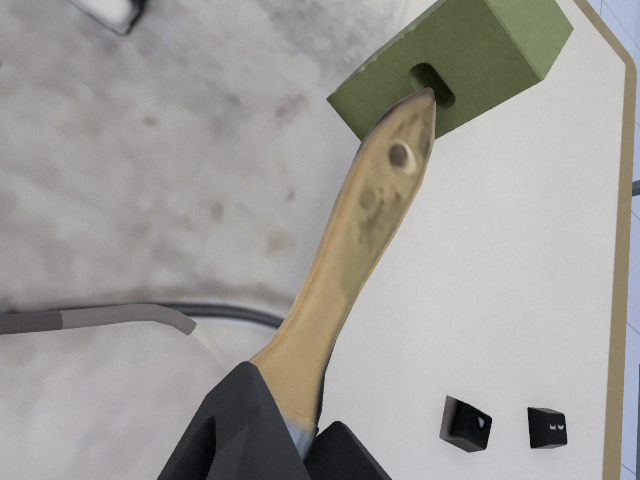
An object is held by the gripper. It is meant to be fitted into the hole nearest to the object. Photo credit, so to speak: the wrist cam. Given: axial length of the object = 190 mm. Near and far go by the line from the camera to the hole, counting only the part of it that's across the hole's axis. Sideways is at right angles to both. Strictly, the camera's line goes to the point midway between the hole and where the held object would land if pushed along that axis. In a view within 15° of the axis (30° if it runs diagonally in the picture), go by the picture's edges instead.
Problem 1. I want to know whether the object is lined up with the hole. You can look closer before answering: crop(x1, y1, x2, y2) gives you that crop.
crop(320, 0, 500, 180)
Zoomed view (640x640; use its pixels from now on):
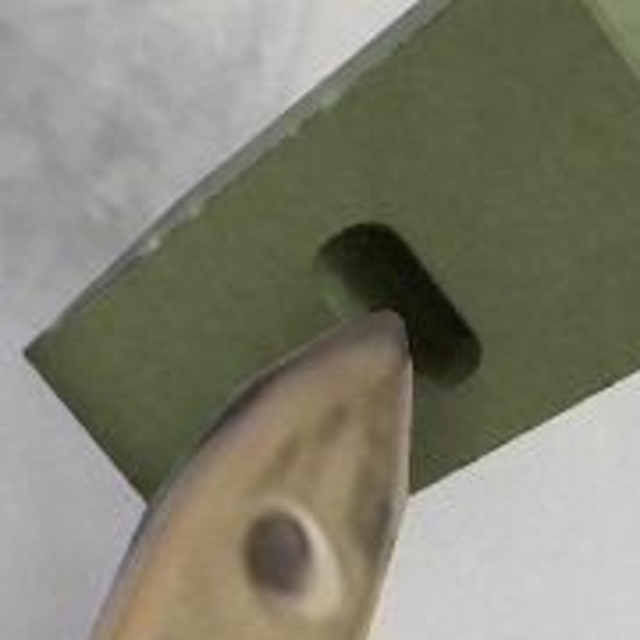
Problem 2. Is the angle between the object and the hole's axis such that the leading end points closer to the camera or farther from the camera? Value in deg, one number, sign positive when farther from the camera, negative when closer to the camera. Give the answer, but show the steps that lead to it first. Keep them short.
Leading end at [383, 323]
30 mm back along its center line: [275, 551]
If it were straight, that would be at [241, 494]
The difference has a component of 27.1 px farther from the camera
At about 8.75 px/mm, that's 27.1 / 8.75 = 3.1 mm
Its back end leans asin(3.1 / 30) = 6° that way, so its leading end points closer to the camera
So: -6
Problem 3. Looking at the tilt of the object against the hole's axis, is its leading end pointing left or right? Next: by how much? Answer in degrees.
Left, 10°
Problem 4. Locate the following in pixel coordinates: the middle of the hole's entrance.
[394, 312]
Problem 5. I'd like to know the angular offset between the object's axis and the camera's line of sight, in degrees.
44°
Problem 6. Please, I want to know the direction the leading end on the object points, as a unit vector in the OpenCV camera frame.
[0.40, -0.78, 0.47]
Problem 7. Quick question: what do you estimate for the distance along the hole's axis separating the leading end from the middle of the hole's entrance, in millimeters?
3.1 mm
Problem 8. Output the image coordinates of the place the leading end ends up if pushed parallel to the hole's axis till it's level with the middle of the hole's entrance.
[396, 307]
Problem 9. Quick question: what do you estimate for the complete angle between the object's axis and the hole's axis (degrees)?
12°
